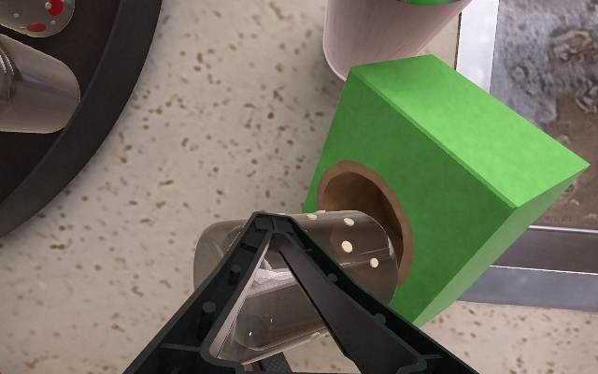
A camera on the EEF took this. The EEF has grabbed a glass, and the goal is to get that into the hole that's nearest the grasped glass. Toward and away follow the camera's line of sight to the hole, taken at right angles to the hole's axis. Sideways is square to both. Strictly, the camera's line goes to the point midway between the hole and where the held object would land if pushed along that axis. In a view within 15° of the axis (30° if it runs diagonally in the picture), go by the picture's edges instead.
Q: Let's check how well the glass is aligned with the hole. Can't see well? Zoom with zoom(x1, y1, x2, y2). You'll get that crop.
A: zoom(200, 60, 500, 360)
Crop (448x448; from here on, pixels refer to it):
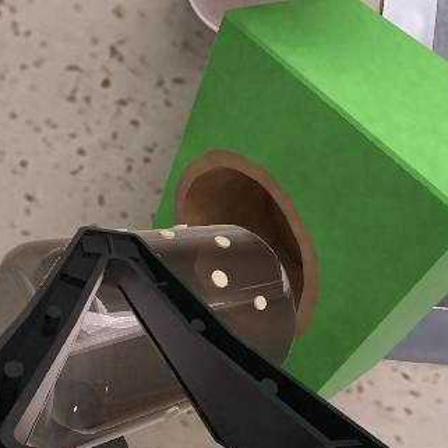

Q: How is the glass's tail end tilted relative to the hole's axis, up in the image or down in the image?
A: up

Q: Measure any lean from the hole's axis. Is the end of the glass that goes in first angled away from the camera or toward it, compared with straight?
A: away

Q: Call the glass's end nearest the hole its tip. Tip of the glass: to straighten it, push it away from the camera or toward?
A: Toward

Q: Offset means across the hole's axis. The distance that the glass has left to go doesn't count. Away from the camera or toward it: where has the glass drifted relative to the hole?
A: Toward it
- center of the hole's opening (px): (236,249)
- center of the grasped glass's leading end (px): (238,302)
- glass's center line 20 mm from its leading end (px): (180,314)
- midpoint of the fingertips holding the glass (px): (78,325)
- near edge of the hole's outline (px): (289,220)
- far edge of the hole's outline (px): (195,272)
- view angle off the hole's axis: 52°
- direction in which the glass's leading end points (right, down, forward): [0.83, -0.06, 0.55]
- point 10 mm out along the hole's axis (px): (211,260)
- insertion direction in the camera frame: [0.81, -0.27, 0.53]
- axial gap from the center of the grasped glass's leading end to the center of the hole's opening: 10 mm
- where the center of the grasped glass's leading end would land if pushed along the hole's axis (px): (265,288)
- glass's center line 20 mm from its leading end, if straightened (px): (182,331)
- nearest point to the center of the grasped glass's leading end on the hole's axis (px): (209,261)
